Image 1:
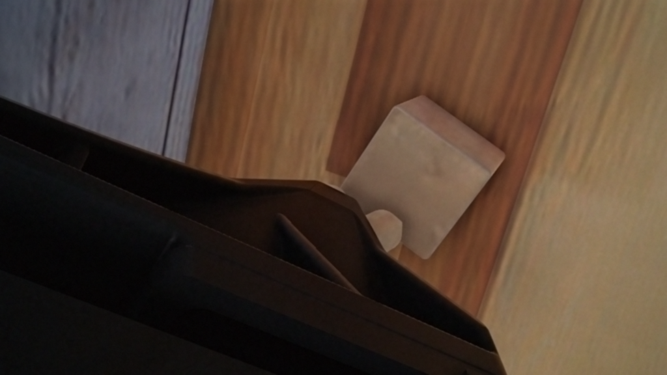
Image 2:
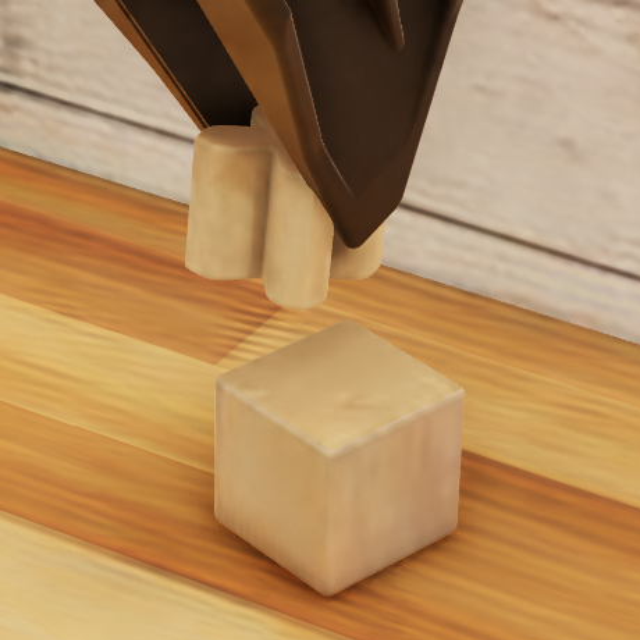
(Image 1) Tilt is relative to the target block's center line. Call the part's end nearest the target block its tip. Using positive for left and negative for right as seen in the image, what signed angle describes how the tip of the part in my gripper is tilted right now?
-6°
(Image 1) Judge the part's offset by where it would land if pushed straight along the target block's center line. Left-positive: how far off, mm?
12.5 mm
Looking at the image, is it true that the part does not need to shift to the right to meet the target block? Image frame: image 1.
No
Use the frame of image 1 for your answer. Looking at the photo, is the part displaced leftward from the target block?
Yes
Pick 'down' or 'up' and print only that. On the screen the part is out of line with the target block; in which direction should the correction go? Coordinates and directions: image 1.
up
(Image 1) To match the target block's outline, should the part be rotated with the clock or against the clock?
with
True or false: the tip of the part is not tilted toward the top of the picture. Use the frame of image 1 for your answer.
True
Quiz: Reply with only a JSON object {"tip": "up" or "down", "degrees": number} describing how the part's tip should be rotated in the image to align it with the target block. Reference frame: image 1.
{"tip": "up", "degrees": 2}
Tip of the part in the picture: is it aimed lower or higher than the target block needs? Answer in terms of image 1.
lower
